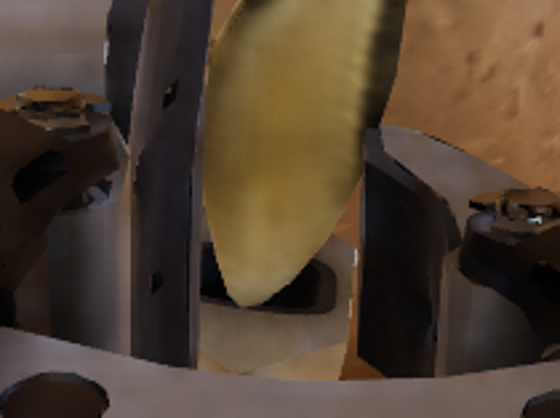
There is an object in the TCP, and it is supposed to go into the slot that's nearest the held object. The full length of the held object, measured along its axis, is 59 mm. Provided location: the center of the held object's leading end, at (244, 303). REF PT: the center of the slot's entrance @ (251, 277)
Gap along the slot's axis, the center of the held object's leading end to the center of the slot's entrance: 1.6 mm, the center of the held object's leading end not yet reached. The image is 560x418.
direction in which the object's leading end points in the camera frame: [-0.16, 0.71, 0.69]
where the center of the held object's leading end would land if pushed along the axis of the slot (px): (243, 310)
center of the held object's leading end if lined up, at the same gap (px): (252, 269)

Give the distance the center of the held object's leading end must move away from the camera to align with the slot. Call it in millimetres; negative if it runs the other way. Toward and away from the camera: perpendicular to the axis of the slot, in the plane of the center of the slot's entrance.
5.2

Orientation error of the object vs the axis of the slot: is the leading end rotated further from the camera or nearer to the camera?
nearer

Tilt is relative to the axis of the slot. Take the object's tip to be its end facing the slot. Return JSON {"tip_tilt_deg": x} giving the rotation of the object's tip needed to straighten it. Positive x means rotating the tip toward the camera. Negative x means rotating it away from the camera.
{"tip_tilt_deg": -5}

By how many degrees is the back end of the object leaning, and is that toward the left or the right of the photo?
5°, toward the right.
